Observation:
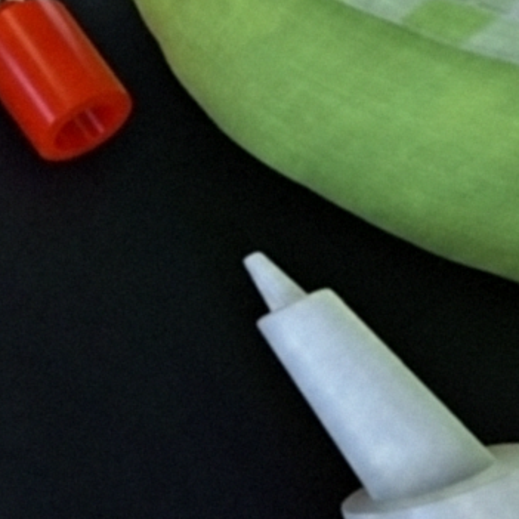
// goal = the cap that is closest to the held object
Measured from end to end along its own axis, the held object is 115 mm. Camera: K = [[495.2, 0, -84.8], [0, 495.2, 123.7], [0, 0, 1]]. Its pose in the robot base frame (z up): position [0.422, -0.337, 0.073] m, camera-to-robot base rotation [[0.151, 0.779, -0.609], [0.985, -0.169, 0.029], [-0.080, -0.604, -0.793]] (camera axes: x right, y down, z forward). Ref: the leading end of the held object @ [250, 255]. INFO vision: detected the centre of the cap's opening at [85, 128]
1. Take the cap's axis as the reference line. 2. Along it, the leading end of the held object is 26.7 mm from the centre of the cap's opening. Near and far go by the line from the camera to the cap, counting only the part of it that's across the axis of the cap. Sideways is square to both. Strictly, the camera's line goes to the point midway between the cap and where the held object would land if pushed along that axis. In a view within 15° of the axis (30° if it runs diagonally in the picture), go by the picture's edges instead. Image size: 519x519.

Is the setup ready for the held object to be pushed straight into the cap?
No. Move the held object 7 mm to the left and 3 mm further from the camera. Then guide it straight in.

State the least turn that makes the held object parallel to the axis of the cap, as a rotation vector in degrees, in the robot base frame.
[0, 0, 1]

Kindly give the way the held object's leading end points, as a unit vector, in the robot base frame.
[-0.99, -0.17, -0.01]

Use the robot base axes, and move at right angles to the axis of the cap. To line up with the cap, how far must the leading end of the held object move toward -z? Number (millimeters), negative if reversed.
6

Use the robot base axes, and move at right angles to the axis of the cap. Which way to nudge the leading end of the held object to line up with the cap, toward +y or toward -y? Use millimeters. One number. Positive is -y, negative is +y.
4
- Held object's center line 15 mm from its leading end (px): [361, 392]
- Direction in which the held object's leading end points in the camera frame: [-0.32, -0.73, 0.60]
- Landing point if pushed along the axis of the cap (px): [117, 94]
